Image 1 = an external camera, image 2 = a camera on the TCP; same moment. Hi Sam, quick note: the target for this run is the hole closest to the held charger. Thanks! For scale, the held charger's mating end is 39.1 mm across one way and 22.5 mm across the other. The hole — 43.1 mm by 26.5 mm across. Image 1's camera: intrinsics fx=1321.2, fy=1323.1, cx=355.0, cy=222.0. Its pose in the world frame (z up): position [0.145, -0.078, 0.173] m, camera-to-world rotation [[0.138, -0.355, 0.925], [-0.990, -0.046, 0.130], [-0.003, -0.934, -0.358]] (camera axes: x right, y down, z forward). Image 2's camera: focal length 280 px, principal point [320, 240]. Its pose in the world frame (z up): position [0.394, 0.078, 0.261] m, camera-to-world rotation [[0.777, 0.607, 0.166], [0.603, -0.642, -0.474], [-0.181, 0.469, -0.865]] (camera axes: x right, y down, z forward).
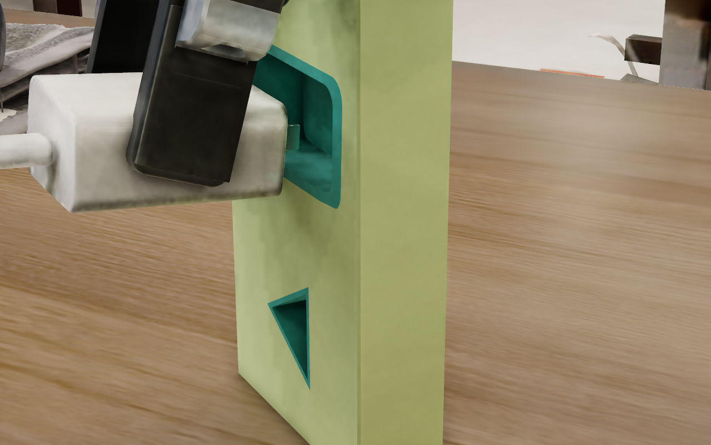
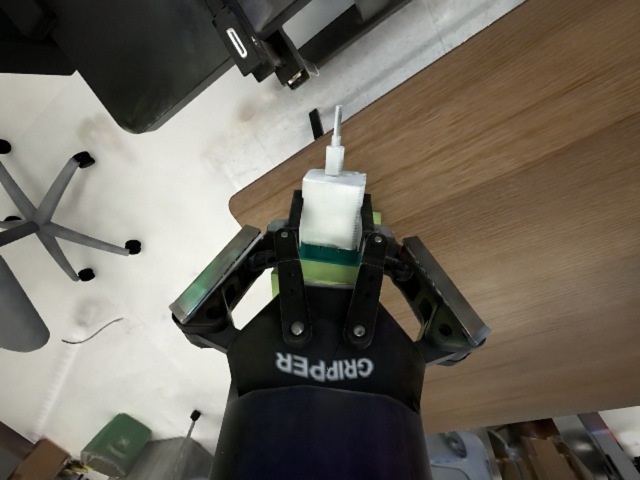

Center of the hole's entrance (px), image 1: [290, 119]
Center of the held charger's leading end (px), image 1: [287, 130]
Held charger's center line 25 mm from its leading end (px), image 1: [187, 135]
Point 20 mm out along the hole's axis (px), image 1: [211, 131]
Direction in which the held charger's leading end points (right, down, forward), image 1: [0.89, -0.08, 0.44]
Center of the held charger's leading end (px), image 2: [329, 248]
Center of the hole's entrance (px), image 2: [329, 251]
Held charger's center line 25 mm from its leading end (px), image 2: [331, 219]
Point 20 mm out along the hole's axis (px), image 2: [330, 227]
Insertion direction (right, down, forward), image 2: [-0.02, 0.88, 0.48]
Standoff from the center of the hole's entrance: 0.9 mm
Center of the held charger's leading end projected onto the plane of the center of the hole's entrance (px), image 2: [329, 249]
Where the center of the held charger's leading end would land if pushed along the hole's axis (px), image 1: [291, 129]
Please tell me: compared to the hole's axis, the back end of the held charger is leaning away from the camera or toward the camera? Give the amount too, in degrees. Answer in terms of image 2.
5° toward
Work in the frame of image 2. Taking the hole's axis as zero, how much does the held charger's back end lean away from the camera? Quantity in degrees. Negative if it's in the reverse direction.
-5
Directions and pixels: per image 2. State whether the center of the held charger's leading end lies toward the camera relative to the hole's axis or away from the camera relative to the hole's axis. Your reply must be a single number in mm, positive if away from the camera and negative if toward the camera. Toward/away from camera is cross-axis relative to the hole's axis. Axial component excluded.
2.5
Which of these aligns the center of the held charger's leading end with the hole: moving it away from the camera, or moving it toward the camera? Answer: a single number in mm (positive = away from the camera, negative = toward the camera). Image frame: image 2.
-2.5
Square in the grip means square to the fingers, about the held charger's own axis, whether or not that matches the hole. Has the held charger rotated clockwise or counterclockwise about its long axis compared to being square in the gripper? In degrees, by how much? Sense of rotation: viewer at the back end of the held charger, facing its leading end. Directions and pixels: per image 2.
7° clockwise
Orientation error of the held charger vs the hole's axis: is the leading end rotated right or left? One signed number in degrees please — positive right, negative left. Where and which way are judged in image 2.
-1
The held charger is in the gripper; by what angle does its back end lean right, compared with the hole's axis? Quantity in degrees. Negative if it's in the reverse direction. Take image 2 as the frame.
1
